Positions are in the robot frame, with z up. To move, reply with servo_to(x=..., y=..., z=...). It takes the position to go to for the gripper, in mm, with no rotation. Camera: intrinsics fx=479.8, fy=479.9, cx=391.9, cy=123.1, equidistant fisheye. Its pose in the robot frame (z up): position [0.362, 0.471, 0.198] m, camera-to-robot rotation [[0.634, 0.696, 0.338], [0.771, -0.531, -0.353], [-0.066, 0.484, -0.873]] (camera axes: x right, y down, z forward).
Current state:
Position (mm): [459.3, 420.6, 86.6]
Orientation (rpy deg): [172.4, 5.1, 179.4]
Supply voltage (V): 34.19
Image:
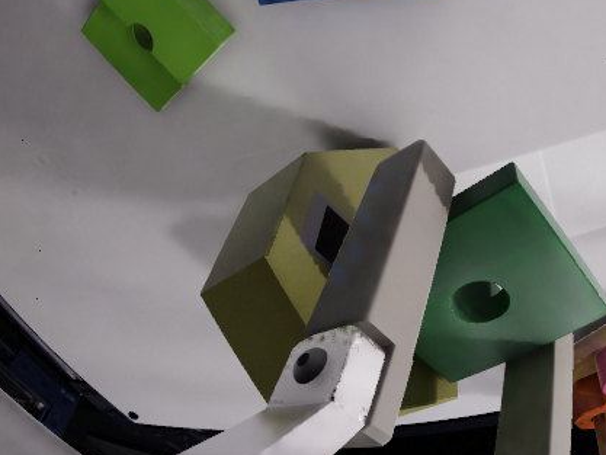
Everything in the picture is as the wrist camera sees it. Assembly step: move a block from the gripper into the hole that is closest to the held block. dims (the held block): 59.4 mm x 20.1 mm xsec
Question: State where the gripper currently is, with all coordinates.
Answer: [459.3, 420.6, 86.6]
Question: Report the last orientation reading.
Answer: [172.4, 5.1, 179.4]
